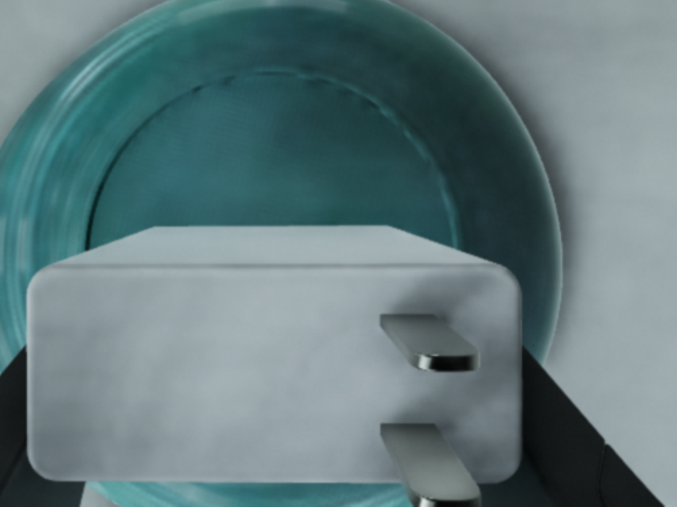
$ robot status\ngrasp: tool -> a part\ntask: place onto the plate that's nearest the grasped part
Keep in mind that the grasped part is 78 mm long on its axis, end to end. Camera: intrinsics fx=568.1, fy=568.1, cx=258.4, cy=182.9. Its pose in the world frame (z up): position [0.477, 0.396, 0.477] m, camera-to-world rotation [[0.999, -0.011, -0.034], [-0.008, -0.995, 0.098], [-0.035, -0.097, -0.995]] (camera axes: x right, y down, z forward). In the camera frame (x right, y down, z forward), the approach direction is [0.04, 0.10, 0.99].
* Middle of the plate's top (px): [273, 253]
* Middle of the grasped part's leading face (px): [271, 283]
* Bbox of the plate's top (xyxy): [70, 55, 481, 465]
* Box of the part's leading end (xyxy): [142, 225, 401, 340]
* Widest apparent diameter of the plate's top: 412 px
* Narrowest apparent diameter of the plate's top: 408 px
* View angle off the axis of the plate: 1.6°
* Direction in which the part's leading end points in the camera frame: [0.02, 0.00, 1.00]
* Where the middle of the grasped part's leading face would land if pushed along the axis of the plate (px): [272, 275]
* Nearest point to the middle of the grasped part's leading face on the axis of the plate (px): [271, 256]
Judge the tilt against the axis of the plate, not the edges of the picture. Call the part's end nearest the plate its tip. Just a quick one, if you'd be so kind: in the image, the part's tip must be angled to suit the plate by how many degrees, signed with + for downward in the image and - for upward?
+5.4°
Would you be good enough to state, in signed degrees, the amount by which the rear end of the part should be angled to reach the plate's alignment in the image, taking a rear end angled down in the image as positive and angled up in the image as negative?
-5.4°
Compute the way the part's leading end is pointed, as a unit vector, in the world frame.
[-0.01, 0.09, -1.00]
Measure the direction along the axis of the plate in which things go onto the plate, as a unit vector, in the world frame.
[0.00, 0.00, -1.00]
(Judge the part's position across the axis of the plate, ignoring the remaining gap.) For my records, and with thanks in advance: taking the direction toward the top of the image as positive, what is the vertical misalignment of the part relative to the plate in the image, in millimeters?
-6.0 mm
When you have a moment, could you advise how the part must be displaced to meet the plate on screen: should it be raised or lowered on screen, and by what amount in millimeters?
Raised, 6.0 mm
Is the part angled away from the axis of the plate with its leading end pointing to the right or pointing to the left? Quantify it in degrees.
0.8° left
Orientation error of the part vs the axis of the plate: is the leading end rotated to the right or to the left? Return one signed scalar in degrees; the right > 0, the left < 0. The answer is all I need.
-0.8
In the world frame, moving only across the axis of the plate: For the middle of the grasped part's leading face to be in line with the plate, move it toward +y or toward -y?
+y
